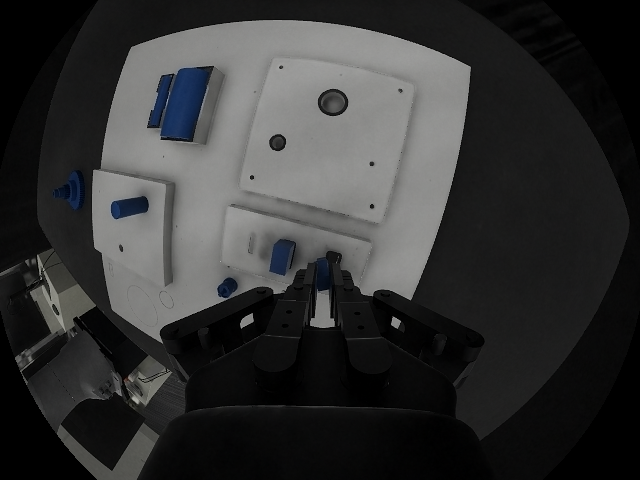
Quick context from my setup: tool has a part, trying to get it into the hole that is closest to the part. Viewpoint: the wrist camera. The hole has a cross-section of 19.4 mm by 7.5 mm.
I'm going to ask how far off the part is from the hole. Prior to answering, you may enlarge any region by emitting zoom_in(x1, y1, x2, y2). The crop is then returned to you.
zoom_in(270, 220, 370, 320)
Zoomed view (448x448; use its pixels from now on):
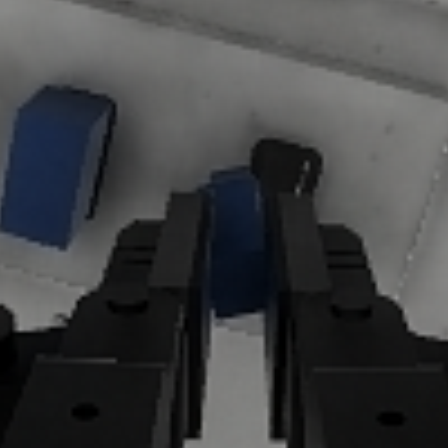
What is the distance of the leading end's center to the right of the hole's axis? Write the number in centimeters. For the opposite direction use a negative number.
-0.5
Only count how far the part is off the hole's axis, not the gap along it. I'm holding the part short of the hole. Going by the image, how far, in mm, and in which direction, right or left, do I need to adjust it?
5 mm, right
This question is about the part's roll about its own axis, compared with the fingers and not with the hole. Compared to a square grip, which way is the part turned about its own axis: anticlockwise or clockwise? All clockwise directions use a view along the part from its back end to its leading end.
anticlockwise
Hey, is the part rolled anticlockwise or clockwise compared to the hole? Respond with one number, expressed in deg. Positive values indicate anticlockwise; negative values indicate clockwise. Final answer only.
+27
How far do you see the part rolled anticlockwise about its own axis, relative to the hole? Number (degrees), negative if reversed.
+27
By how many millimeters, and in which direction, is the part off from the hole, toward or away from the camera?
2 mm away from the camera
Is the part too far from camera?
Yes
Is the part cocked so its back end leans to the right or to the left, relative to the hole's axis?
right
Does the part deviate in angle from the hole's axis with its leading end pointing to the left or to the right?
left
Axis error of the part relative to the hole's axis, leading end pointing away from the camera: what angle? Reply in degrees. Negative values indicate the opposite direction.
+1
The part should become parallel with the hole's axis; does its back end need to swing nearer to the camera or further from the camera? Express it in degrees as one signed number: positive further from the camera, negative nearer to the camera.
+1
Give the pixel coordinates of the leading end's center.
(240, 217)
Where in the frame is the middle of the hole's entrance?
(273, 207)
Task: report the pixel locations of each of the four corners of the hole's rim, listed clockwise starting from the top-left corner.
(266, 149), (310, 161), (280, 263), (238, 252)
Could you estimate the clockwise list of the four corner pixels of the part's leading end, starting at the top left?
(209, 172), (247, 164), (270, 261), (233, 268)
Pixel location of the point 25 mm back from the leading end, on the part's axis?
(239, 281)
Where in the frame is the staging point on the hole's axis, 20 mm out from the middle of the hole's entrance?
(266, 256)
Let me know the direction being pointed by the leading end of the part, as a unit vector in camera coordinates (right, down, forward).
[0.02, -0.25, 0.97]
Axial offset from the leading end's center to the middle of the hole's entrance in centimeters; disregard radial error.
0.3 cm
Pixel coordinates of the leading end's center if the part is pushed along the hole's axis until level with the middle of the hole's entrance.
(242, 211)
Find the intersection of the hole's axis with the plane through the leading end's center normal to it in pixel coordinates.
(272, 214)
